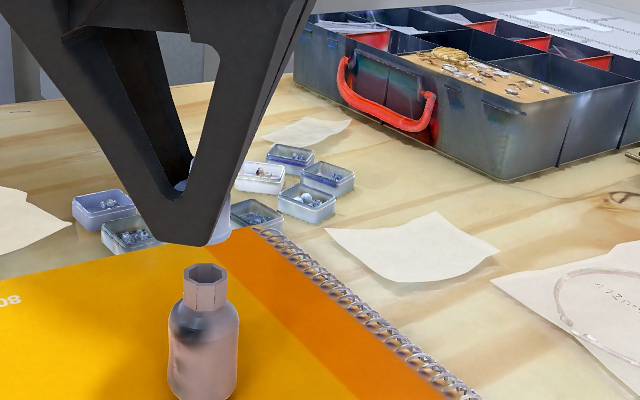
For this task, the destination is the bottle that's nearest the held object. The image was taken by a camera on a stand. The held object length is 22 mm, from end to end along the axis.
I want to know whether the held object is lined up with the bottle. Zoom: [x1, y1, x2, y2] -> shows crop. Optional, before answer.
[140, 190, 260, 310]
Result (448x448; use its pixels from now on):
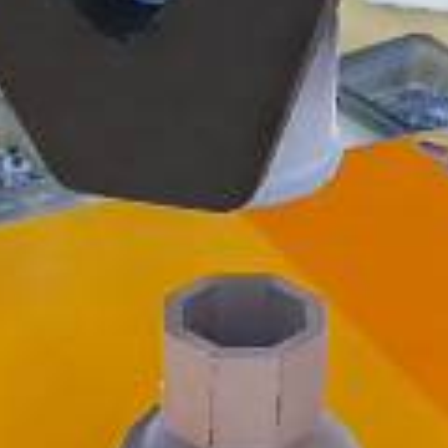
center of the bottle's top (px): (245, 314)
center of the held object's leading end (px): (224, 156)
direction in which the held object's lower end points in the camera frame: [-0.10, 0.90, 0.43]
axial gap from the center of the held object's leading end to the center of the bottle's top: 12.1 mm
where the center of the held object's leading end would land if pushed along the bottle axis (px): (218, 296)
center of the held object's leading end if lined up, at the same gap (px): (251, 172)
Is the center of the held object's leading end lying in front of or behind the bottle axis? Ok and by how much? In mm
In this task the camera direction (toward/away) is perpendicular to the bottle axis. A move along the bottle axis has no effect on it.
2.4 mm behind
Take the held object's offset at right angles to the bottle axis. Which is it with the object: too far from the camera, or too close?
Too far from the camera, 2.4 mm.
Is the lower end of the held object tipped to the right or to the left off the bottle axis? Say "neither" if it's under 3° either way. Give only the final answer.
neither
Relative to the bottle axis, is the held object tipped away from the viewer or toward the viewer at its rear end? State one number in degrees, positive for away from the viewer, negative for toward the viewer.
0
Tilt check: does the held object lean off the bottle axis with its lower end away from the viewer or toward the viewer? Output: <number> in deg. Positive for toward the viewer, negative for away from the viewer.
0
